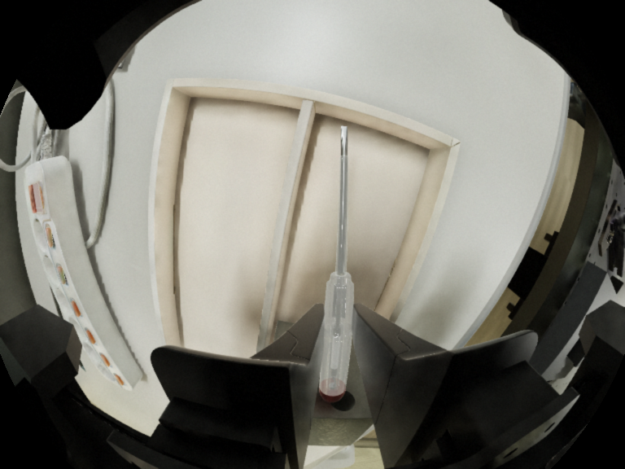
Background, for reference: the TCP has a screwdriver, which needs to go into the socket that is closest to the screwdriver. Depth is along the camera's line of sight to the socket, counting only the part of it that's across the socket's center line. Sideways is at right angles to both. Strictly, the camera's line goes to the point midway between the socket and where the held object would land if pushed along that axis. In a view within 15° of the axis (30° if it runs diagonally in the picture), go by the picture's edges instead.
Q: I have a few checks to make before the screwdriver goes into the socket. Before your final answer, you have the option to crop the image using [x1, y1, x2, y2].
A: [270, 300, 400, 430]
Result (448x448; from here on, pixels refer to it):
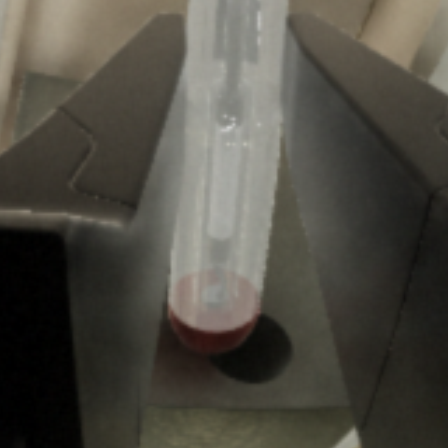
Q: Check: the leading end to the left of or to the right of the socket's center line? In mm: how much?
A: 7.0 mm left
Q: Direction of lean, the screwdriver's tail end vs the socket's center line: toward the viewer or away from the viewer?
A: away
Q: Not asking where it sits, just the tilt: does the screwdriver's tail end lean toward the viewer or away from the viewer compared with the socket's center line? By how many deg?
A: 2 degrees away
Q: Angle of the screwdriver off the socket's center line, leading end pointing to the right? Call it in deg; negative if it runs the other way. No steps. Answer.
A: +15
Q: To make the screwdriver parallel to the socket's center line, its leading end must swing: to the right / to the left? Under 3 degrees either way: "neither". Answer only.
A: left
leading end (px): x=211, y=331
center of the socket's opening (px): x=248, y=345
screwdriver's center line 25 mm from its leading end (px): x=220, y=230
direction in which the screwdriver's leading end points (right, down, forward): [-0.01, 0.99, 0.17]
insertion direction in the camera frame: [-0.23, 0.92, 0.31]
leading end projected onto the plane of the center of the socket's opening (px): x=206, y=339
